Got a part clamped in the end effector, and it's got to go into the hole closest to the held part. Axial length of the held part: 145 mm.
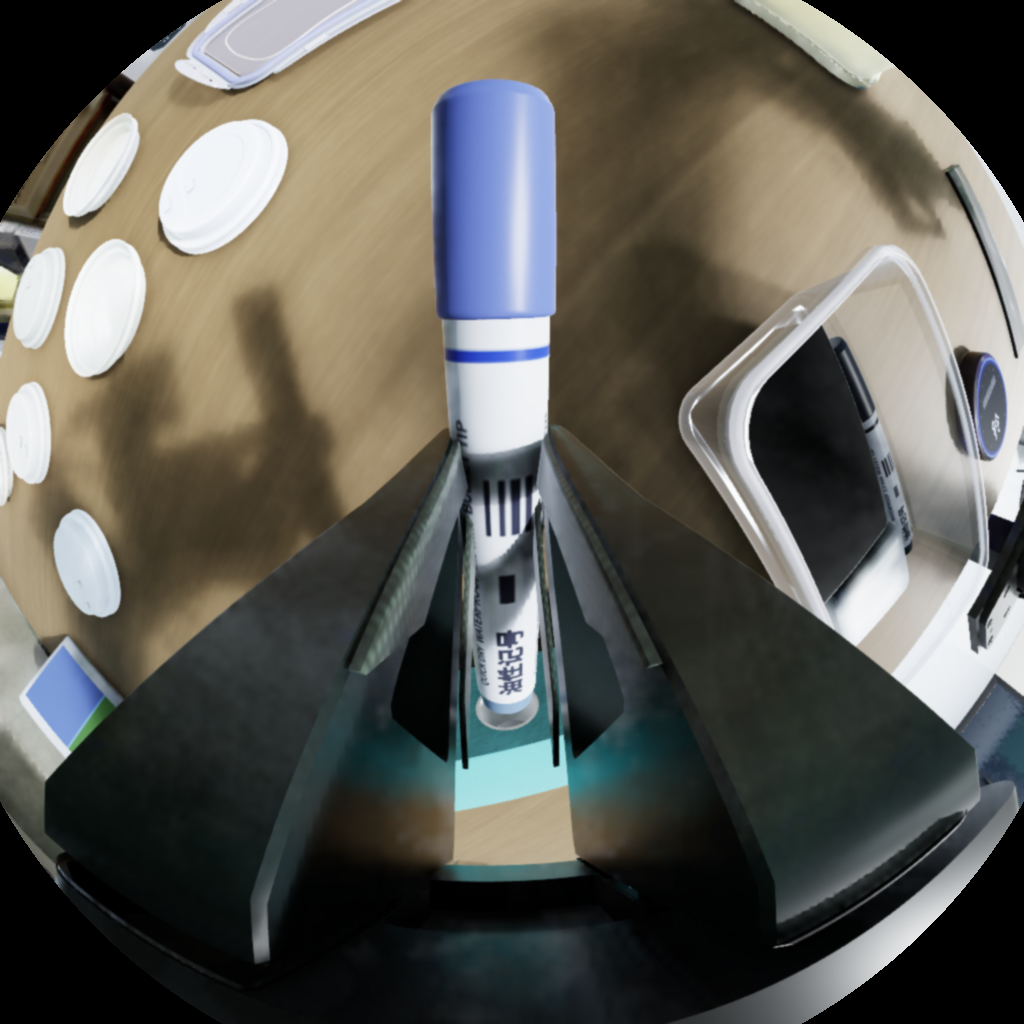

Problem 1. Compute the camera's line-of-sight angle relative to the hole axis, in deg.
32°

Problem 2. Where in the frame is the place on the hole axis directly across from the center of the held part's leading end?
[503, 688]

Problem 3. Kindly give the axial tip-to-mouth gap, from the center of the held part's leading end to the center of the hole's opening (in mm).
10.5 mm

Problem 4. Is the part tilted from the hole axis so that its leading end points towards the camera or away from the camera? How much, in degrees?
Away, 2°

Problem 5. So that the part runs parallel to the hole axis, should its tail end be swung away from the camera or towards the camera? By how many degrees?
Away, 2°

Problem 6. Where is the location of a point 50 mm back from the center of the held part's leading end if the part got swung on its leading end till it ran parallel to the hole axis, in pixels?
[483, 575]

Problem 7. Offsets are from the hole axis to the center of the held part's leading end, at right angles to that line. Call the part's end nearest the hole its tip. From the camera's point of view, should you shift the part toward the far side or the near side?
The far side

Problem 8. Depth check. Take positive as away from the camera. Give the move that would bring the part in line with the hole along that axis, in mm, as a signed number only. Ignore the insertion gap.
+3.2

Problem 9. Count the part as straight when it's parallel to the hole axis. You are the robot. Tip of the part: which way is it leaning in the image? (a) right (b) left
b

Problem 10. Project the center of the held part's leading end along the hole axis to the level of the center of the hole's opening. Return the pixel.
[510, 713]

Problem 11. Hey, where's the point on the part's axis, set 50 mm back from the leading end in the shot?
[501, 576]

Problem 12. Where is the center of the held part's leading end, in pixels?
[506, 696]

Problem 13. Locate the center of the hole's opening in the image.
[507, 705]
